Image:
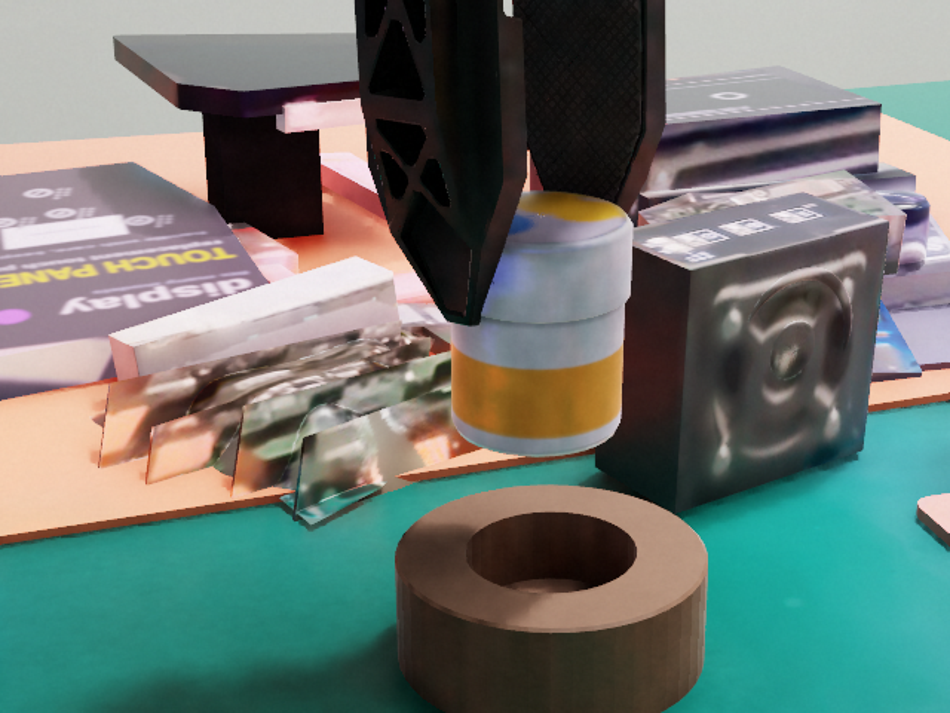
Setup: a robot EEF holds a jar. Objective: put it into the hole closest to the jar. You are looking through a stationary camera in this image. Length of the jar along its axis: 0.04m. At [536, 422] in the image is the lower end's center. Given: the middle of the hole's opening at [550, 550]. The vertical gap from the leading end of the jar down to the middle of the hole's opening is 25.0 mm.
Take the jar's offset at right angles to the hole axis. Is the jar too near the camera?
No
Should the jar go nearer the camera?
Yes
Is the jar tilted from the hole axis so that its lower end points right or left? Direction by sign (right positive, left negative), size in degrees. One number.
-1
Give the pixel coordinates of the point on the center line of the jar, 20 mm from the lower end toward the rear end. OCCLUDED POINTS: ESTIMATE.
[538, 319]
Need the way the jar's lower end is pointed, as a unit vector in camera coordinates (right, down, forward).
[0.00, 0.93, 0.37]
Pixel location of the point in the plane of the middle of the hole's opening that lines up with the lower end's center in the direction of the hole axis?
[536, 544]
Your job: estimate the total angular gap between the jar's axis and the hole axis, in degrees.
1°
